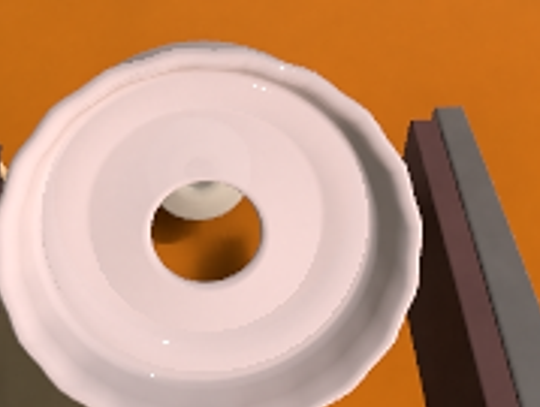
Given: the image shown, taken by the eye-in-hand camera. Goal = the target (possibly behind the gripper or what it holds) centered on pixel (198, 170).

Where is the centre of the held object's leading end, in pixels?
(202, 196)

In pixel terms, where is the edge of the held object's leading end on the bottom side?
(203, 338)

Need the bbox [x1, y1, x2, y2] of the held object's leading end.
[44, 41, 360, 337]

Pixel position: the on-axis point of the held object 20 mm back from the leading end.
(207, 251)

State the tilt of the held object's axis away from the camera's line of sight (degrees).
18°

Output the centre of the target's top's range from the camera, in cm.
15.7 cm

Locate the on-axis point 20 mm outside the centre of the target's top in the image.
(200, 204)

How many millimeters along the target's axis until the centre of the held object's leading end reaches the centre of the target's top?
Unclear from nearly end-on: probably 17 to 34 mm. A side view would help.

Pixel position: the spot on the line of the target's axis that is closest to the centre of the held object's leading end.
(201, 220)

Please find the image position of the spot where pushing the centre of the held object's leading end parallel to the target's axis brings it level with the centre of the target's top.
(199, 150)

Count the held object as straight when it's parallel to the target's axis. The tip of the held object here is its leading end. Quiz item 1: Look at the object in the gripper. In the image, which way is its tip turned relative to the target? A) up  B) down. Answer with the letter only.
A

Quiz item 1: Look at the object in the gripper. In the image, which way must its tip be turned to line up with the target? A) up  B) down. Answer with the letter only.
B

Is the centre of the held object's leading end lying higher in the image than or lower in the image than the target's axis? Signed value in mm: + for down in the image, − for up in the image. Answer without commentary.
-3.3

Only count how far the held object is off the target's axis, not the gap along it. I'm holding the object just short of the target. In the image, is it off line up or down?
up

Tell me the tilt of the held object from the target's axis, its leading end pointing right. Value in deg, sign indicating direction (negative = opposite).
0
